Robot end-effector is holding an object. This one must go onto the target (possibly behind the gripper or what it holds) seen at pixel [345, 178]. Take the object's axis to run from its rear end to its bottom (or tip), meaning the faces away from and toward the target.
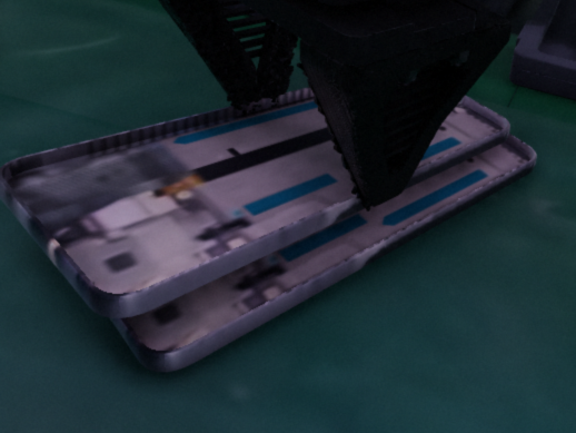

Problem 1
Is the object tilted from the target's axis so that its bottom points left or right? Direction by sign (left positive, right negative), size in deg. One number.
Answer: 2

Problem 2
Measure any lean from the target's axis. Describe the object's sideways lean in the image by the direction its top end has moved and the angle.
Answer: Right, 2°

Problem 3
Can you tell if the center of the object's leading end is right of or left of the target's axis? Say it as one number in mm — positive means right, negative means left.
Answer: -13

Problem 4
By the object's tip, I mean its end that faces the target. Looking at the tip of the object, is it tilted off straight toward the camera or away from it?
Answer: Toward

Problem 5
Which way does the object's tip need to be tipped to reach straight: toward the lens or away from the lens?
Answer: Away from the lens, by 3°.

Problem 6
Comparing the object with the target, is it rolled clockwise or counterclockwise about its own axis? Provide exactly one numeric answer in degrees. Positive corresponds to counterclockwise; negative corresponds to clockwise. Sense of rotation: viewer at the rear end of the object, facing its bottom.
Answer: 3

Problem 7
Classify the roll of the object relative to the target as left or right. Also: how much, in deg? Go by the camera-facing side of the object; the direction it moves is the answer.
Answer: right, 3°

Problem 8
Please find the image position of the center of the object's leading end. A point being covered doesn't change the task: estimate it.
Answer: (312, 157)

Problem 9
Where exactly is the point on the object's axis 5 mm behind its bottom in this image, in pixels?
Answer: (313, 146)

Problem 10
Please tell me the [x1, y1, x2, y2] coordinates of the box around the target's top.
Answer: [44, 86, 545, 370]

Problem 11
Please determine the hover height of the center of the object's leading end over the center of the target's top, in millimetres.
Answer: 8 mm

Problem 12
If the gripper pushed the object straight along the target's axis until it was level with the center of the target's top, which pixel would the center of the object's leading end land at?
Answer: (312, 173)

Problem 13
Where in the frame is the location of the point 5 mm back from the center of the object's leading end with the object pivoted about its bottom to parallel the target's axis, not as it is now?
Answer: (312, 146)
